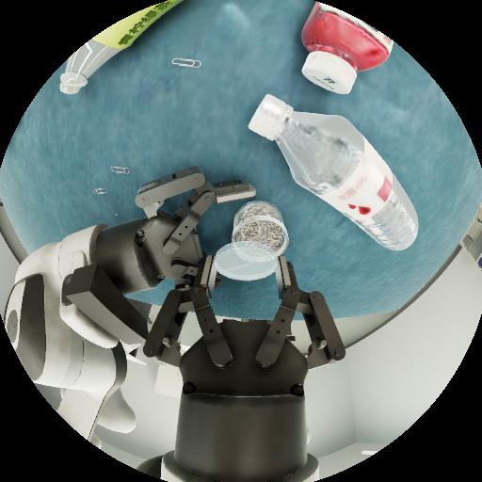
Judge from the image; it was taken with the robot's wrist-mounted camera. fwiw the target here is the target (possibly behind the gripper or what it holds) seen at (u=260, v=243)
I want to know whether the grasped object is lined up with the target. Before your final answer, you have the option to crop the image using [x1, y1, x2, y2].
[170, 160, 320, 310]
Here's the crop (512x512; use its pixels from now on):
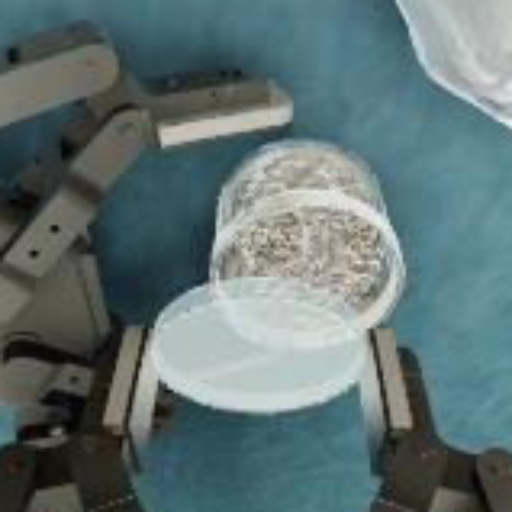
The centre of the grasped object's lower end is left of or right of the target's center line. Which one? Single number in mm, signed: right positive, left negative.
-14.8
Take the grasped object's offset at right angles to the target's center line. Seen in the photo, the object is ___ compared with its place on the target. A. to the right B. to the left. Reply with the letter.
B
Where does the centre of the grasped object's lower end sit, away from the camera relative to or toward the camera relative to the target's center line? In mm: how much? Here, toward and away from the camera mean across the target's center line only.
away, 10.2 mm
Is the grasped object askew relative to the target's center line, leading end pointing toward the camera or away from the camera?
toward
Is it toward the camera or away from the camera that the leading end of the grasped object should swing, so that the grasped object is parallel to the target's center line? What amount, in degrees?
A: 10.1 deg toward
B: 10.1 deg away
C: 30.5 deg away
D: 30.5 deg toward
B
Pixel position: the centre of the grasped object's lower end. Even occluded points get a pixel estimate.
[259, 344]
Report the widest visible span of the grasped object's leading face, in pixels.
211 px
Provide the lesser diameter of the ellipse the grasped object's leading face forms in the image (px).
117 px
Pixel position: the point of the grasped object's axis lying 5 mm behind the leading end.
[258, 358]
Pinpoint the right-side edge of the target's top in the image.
[404, 282]
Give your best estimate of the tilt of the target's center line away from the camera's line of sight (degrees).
41.5 deg
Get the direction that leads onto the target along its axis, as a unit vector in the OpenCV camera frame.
[0.02, -0.65, 0.76]
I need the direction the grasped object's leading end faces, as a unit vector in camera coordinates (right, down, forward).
[0.03, -0.77, 0.64]
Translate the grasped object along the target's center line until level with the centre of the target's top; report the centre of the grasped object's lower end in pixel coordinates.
[259, 313]
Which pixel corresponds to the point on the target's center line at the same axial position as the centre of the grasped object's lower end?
[310, 316]
